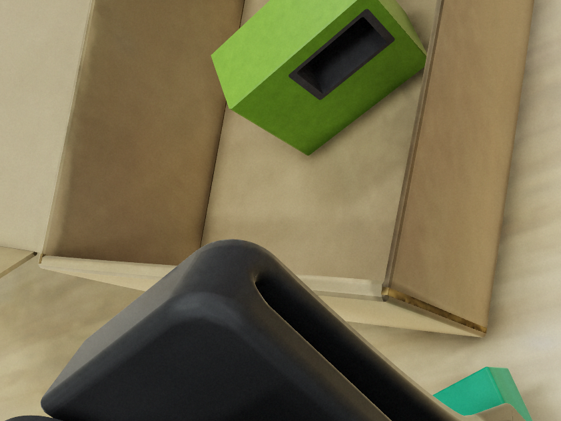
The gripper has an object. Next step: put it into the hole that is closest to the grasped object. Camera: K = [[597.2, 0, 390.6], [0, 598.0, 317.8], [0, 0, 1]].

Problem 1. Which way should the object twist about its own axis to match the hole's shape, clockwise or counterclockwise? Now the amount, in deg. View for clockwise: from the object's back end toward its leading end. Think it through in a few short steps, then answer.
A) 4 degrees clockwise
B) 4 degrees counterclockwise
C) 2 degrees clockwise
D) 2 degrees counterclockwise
Across its leading end, its midline runs from (416, 409) to (497, 366)
Matched to the hole, that would run from (414, 409) to (499, 366)
So it's rolled about 4° counterclockwise
Answer: A

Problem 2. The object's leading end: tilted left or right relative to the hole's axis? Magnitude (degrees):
0 degrees

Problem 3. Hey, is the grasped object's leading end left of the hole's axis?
yes

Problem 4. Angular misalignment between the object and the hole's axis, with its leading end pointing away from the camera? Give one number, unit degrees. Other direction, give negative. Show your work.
If it were straight, the object would be seen about 79° from end-on
It's seen about 79° from end-on
Its back end leans 79 - 79 = 0°
Answer: 0

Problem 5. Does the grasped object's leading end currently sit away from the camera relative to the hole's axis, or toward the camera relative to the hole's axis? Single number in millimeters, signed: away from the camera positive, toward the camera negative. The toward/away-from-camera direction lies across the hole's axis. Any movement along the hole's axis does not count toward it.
2.9

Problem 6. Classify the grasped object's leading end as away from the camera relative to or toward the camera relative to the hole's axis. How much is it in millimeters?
away, 2.9 mm
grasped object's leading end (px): (455, 388)
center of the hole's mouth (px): (341, 57)
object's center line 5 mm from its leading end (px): (462, 404)
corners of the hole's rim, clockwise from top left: (295, 72), (362, 16), (387, 42), (323, 94)
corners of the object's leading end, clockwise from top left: (403, 410), (486, 365), (508, 366), (428, 408)
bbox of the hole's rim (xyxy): [295, 16, 387, 94]
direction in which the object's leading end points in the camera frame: [-0.36, -0.87, 0.33]

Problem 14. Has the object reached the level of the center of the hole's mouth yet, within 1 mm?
no
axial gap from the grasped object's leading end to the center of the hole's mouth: 120.3 mm
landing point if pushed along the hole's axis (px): (322, 73)
